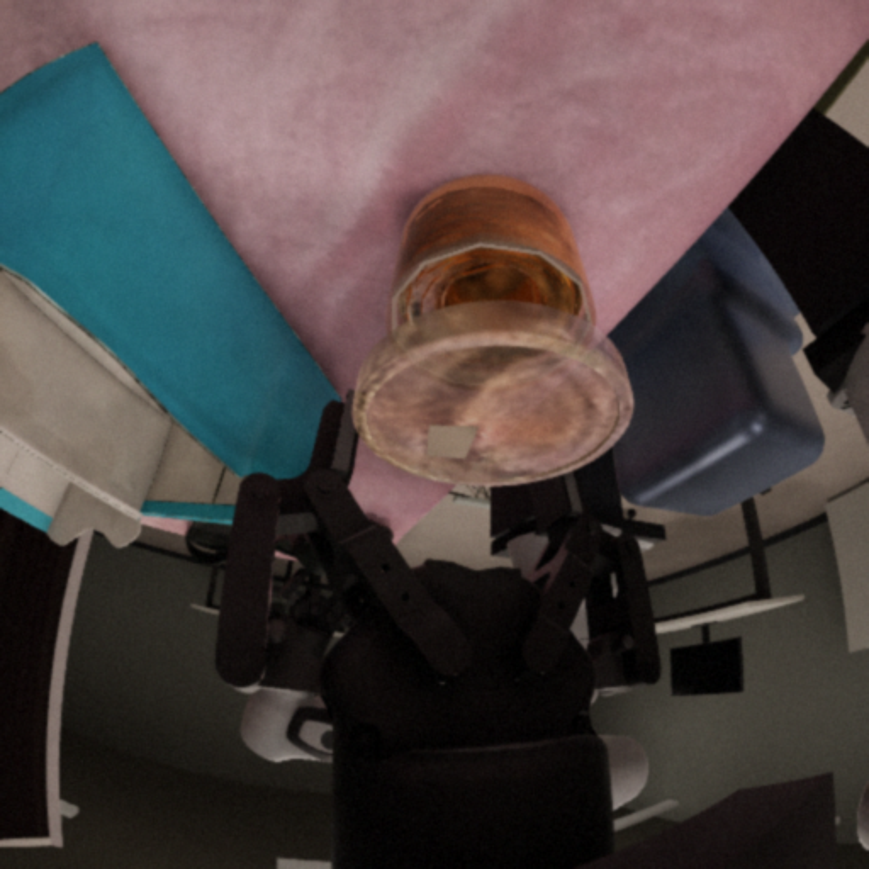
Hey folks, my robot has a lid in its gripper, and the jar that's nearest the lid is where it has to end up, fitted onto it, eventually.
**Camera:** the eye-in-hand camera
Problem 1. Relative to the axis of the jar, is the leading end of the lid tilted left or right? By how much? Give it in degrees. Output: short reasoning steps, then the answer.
Leading end at (492, 402)
10 mm back along its center line: (493, 428)
If it were straight, that would be at (493, 428)
The difference has a component of 0.7 px right
At about 3.18 px/mm, that's 0.7 / 3.18 = 0.2 mm
Its tail end leans asin(0.2 / 10) = 1° that way, so its leading end points left
Answer: 1° left
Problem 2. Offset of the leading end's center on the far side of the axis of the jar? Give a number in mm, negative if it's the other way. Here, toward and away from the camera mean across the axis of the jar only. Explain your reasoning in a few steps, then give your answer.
Leading end at (492, 402), jar at (491, 327)
Gap along the axis ≈ 41.0 mm
Pushed straight on, it lands at (489, 315)
Its miss has a component of 12.4 px to the near side
Scale that way ≈ 1.81 px/mm
Offset = 12.4 / 1.81 = 6.9 mm
Answer: -6.9
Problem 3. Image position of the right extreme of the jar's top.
(589, 326)
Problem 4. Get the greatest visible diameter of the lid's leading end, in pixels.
270
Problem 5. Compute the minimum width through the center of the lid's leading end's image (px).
162
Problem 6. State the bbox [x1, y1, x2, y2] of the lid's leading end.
[356, 300, 626, 462]
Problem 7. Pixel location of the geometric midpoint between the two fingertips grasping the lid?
(454, 421)
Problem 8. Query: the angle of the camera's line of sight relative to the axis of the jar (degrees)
45
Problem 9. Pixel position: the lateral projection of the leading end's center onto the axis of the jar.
(493, 413)
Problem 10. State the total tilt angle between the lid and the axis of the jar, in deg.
1
